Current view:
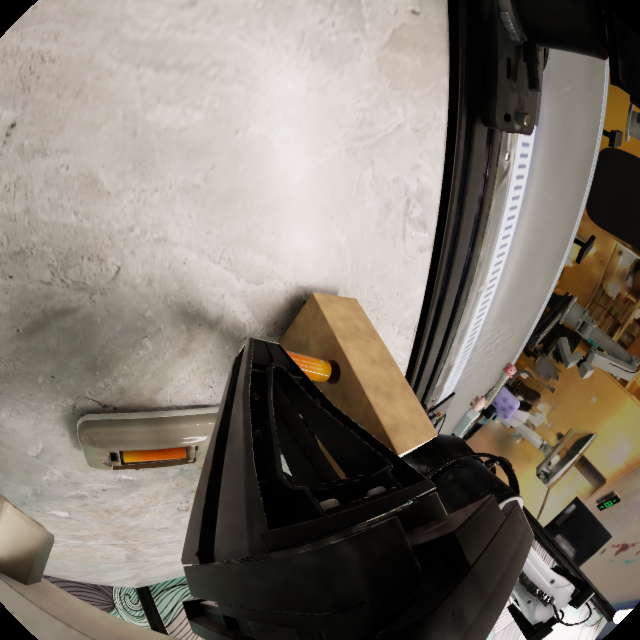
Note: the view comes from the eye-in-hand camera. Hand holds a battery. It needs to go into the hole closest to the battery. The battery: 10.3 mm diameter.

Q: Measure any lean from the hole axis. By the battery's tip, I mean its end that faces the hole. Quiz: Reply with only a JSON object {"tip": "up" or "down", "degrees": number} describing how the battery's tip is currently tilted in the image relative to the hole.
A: {"tip": "down", "degrees": 12}
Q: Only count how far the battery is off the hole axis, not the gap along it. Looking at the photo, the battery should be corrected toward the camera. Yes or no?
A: Yes
